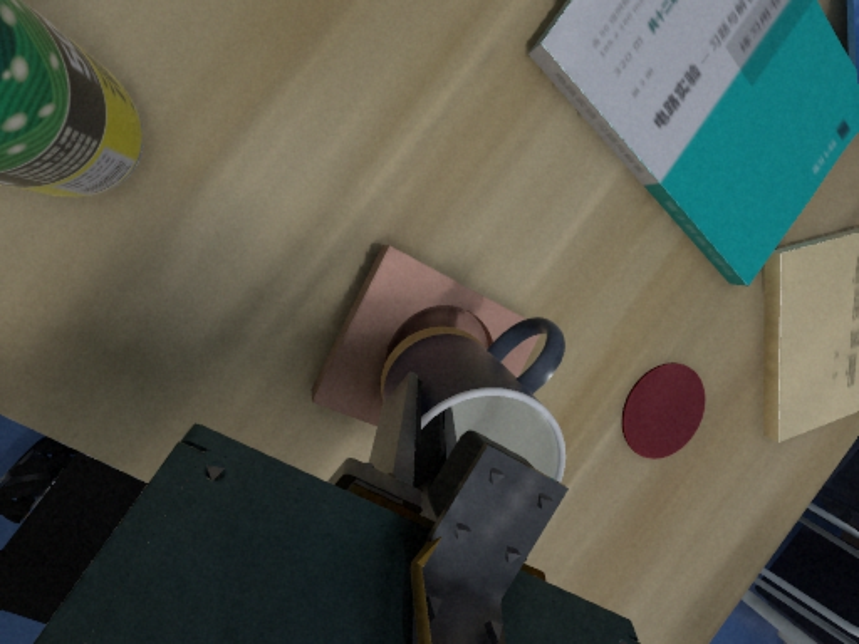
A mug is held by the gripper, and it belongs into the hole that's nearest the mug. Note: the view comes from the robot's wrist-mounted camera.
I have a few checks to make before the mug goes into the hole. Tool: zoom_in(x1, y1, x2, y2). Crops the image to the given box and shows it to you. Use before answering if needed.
zoom_in(310, 270, 550, 510)
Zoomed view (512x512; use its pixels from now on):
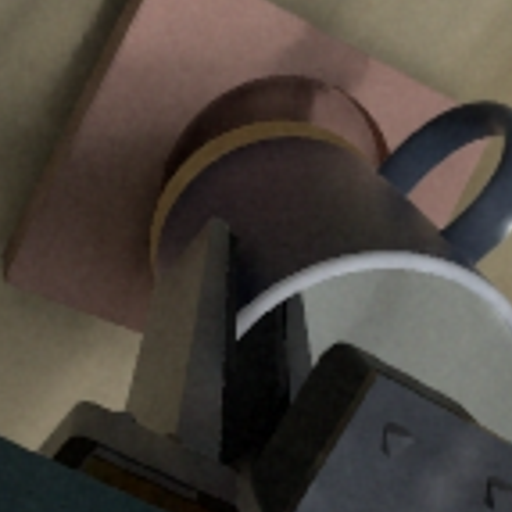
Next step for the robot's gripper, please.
Tilt the mug's tail end 6° right and 4° up in the image, pivoting on its leading end. Shift the mug 4 mm right and 11 mm up in the image. Then guide it straight in.
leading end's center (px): [274, 239]
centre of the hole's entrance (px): [280, 196]
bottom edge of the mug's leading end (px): [271, 350]
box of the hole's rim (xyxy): [159, 76, 393, 313]
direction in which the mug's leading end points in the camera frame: [-0.17, -0.25, 0.95]
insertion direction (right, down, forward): [-0.28, -0.18, 0.94]
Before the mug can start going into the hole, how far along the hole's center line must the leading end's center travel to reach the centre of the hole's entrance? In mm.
Unclear from this far: probably 1 to 31 mm. A closer look would settle it.
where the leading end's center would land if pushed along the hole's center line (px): [267, 232]
